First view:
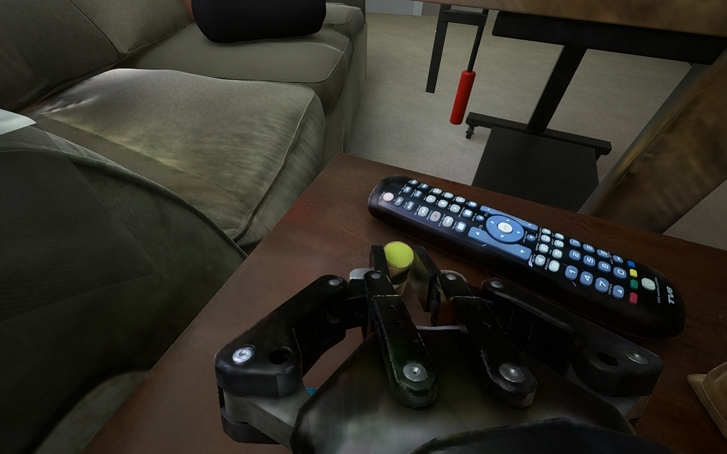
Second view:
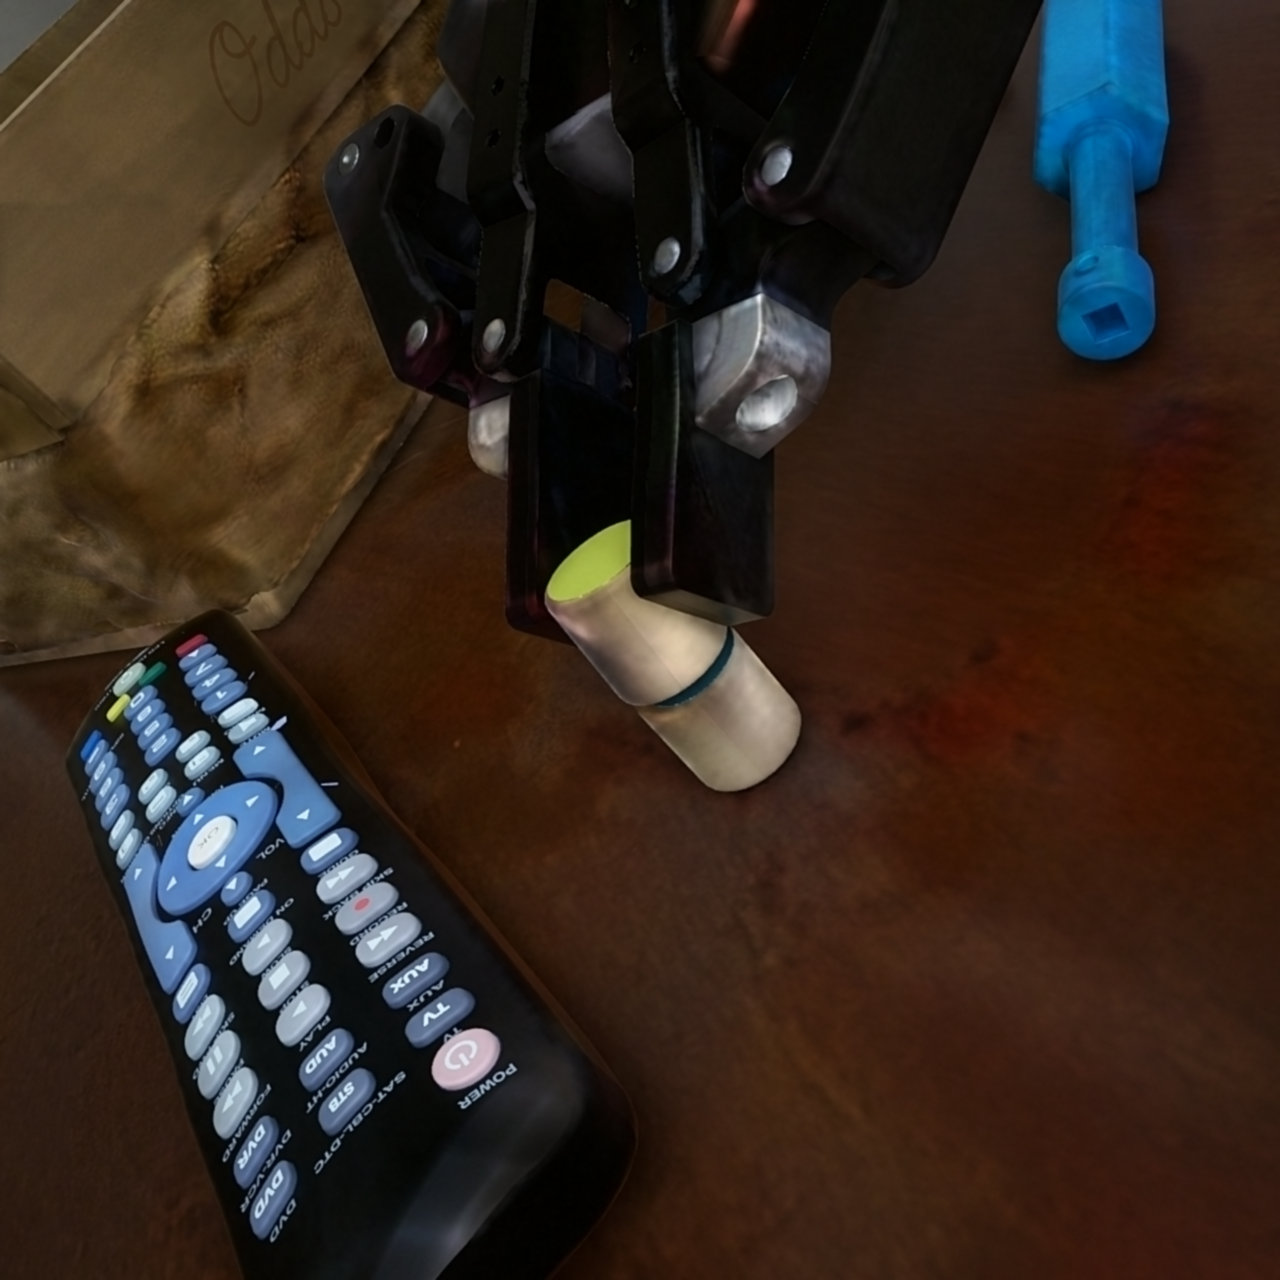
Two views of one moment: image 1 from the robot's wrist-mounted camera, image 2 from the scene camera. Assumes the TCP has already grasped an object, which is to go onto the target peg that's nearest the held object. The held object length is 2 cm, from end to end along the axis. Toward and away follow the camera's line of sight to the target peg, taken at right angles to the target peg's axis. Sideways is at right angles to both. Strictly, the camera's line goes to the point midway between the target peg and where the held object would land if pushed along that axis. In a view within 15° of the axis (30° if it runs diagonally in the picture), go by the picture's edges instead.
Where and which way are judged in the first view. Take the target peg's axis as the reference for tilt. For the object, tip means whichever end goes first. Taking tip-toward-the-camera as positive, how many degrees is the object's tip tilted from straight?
-5 degrees
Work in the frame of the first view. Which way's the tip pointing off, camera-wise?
Away from the camera.
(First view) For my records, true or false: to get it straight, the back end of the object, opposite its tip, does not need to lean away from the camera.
False
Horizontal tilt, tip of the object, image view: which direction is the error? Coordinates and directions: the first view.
Left
